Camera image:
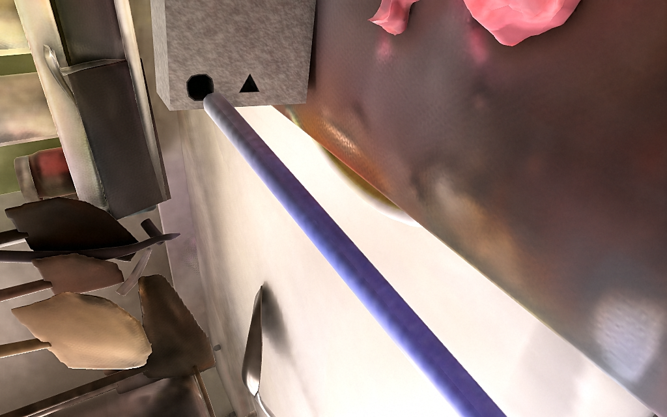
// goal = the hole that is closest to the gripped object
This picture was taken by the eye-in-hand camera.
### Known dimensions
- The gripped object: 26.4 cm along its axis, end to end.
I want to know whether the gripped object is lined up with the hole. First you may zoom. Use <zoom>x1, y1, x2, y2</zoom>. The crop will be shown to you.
<zoom>160, 50, 260, 150</zoom>
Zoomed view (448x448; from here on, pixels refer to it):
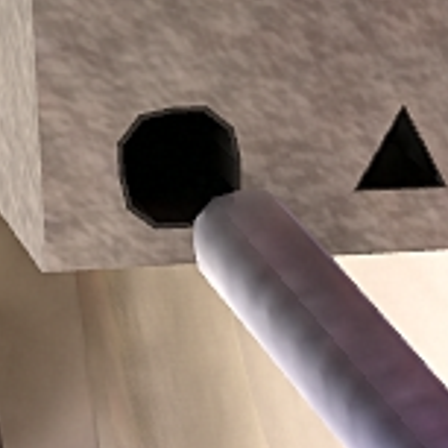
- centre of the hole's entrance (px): (180, 168)
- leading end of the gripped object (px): (234, 227)
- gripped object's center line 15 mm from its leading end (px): (322, 330)
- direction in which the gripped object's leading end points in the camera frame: [-0.55, -0.60, 0.59]
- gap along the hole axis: 9.6 mm
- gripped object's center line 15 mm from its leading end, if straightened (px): (303, 300)
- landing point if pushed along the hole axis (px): (194, 185)
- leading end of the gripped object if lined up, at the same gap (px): (219, 209)

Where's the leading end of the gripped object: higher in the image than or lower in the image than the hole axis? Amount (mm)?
1.4 mm lower

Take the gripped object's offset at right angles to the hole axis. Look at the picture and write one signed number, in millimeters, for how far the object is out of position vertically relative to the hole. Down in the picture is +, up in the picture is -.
+1.4 mm

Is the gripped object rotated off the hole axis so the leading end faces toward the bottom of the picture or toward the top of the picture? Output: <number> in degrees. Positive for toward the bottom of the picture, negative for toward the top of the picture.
-9

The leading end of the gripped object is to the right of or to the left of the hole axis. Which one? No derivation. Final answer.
right

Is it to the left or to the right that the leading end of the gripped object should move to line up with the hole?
left
